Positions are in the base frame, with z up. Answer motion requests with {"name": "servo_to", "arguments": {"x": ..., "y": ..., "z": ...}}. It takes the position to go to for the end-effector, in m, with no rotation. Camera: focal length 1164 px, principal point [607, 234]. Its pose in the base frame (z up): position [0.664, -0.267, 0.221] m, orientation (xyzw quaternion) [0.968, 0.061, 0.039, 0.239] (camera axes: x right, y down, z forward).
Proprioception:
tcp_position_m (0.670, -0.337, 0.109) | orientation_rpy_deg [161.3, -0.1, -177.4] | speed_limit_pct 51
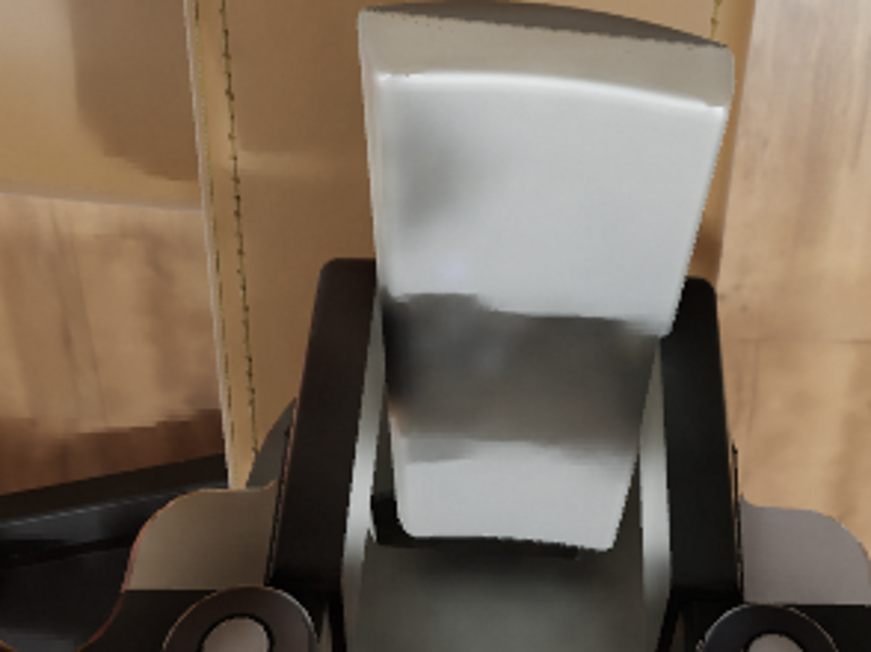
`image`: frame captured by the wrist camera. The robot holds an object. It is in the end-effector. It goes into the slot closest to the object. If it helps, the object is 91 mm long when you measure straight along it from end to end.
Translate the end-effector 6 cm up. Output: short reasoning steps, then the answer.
Now at (0.670, -0.337, 0.109)
Move by (0.000, 0.000, 0.060)
x: 0.670 + 0.000 = 0.670
y: -0.337 + 0.000 = -0.337
z: 0.109 + 0.060 = 0.169
Final answer: {"name": "servo_to", "arguments": {"x": 0.670, "y": -0.337, "z": 0.169}}
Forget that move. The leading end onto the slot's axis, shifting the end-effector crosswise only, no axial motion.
{"name": "servo_to", "arguments": {"x": 0.666, "y": -0.335, "z": 0.106}}
